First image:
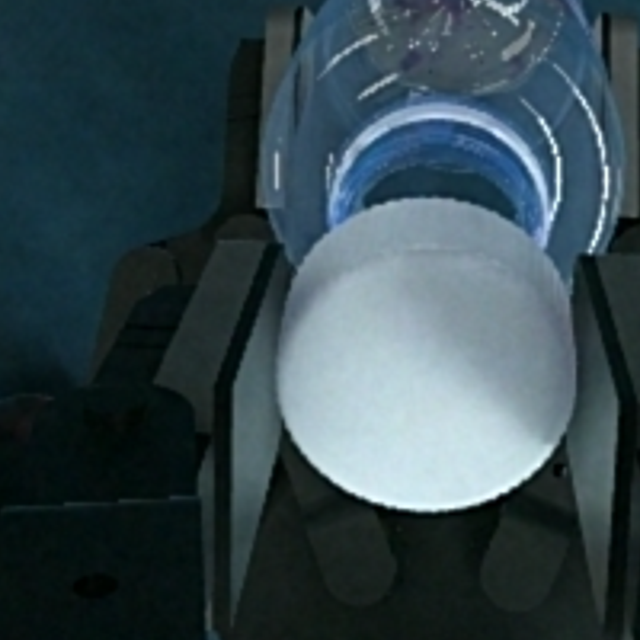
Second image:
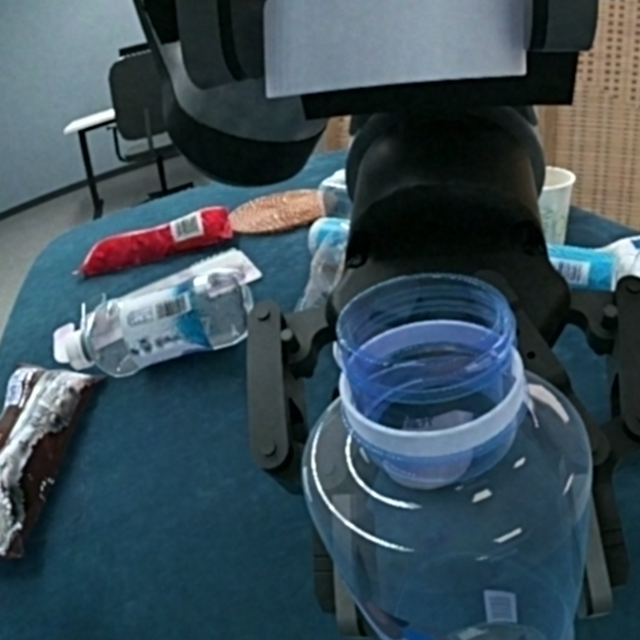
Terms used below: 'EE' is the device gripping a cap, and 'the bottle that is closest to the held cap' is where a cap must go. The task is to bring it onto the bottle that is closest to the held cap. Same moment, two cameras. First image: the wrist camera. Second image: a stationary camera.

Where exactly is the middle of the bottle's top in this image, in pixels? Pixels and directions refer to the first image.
[435, 248]
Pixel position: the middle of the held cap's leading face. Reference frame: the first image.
[428, 328]
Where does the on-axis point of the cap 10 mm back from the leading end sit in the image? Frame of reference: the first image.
[425, 377]
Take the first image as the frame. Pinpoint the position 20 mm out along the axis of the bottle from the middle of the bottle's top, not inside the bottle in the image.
[430, 310]
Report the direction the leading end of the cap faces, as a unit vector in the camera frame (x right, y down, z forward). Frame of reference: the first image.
[0.02, -0.31, 0.95]
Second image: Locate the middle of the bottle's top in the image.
[422, 312]
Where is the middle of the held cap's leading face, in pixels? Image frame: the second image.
[396, 81]
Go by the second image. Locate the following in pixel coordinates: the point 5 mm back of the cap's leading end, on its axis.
[394, 41]
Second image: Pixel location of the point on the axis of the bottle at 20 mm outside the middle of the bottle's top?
[409, 189]
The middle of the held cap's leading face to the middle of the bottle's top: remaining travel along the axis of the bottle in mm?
35.7 mm
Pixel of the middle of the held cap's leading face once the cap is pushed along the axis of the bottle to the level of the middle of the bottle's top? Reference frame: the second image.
[418, 330]
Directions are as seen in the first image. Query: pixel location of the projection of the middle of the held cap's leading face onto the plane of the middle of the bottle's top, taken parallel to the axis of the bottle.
[438, 213]
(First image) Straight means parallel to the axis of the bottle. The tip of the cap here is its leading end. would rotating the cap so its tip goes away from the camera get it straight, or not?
yes
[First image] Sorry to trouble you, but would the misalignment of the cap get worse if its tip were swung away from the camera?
No
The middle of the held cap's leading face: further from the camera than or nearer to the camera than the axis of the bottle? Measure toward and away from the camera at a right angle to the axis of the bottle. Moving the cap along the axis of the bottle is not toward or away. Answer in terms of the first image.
Nearer
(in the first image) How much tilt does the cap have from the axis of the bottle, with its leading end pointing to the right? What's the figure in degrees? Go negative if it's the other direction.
-1.3
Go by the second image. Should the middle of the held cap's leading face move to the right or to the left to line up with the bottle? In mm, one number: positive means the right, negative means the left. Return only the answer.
0.9
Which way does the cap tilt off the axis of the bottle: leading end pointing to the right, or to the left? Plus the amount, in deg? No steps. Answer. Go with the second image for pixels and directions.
Right, 0.4 degrees
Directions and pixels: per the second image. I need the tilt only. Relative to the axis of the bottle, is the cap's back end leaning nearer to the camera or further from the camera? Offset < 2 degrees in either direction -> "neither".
Further
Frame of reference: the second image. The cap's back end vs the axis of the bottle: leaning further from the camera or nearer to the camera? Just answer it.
Further
